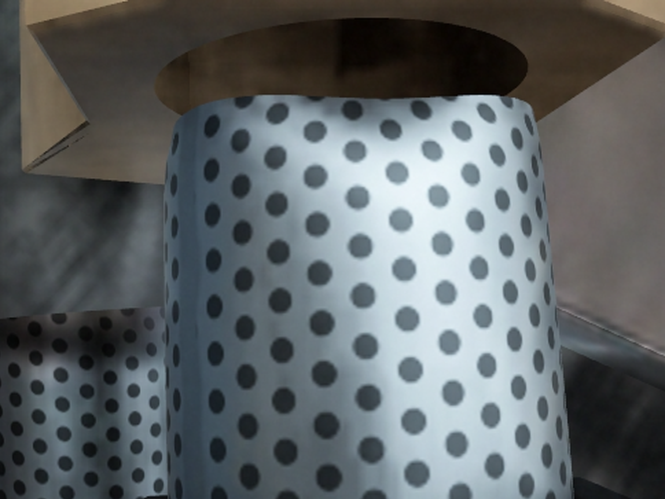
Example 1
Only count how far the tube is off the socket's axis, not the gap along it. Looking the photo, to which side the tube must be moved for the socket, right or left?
Left
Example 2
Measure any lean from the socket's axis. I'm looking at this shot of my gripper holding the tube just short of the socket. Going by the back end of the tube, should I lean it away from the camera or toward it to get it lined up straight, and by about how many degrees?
Away from the camera, 2°
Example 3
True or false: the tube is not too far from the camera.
True
